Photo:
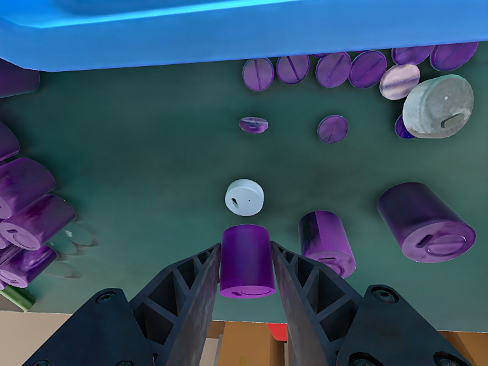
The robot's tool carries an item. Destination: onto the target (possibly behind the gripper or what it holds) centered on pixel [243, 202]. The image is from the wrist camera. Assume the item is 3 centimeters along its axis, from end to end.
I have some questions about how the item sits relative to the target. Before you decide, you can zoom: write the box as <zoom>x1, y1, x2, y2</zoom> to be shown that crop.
<zoom>160, 140, 350, 330</zoom>
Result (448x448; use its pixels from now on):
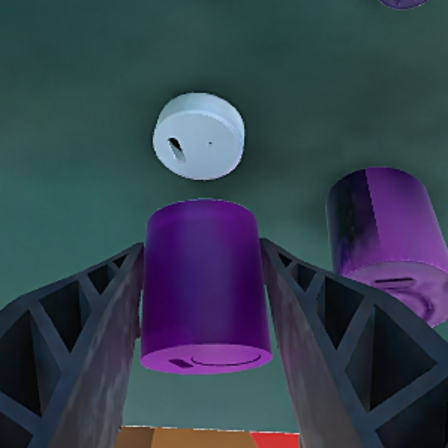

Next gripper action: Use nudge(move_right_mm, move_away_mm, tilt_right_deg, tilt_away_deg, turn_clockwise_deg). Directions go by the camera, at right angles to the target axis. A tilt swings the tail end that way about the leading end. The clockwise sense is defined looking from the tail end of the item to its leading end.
nudge(-4.8, -13.6, -11, -15, 0)

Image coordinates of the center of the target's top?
(197, 147)

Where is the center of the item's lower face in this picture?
(201, 225)

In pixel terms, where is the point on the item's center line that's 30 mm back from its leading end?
(206, 360)

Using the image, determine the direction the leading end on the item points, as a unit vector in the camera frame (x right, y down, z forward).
[-0.03, -0.77, 0.64]

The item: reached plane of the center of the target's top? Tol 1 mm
no

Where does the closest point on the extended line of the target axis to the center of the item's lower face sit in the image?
(189, 181)

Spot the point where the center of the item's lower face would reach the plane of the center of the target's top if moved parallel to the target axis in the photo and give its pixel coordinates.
(207, 189)
